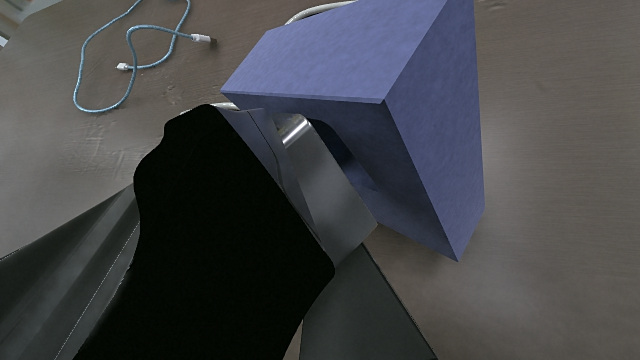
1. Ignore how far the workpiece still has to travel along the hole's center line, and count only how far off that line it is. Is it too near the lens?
Yes
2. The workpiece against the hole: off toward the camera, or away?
toward the camera
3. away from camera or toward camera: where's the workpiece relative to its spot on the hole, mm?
toward camera, 12 mm
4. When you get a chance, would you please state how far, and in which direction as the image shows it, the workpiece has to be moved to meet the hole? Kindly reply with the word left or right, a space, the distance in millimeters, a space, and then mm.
left 1 mm
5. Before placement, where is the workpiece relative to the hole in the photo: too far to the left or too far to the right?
It's too far to the right.
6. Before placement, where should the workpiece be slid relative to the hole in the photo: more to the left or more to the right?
It should be slid more to the left.
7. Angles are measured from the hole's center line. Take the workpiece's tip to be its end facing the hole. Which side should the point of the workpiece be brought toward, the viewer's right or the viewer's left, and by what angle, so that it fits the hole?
The viewer's left, 14°
